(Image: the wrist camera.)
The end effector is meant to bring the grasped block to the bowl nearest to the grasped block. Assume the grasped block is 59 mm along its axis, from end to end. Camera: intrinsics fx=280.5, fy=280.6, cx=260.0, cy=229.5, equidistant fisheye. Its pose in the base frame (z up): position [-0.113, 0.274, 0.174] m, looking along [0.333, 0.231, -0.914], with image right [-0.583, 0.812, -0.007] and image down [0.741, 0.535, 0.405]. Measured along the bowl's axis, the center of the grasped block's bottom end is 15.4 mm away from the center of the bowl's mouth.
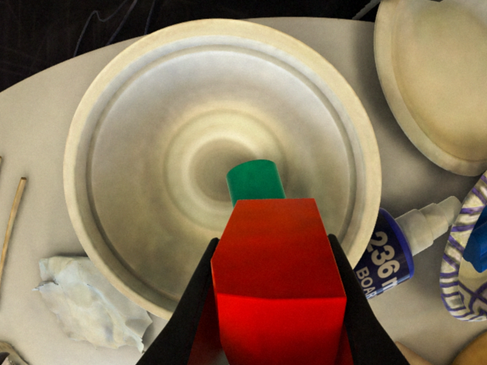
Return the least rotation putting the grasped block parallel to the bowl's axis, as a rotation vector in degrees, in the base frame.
[-2, -3, 0]

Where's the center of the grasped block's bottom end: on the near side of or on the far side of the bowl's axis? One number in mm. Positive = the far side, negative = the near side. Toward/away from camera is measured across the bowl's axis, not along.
2.3

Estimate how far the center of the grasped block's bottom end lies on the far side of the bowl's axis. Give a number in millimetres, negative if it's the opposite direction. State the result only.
2.3

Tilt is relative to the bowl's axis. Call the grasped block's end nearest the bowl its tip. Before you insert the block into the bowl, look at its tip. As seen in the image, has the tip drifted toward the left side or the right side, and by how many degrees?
The right side, 3 degrees

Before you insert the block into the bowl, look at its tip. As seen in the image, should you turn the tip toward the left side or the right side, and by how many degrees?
The left side, 3 degrees

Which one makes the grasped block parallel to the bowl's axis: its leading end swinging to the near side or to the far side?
Far side

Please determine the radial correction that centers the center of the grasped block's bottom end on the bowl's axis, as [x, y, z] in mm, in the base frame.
[10.1, -29.2, 0.0]

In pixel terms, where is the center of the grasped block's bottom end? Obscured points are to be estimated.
(276, 233)

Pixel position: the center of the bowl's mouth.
(207, 200)

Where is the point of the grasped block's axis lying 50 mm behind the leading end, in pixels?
(273, 323)

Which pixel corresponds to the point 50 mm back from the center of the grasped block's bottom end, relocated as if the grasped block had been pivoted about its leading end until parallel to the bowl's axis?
(286, 321)

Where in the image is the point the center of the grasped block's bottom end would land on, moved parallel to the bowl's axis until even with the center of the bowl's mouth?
(275, 219)
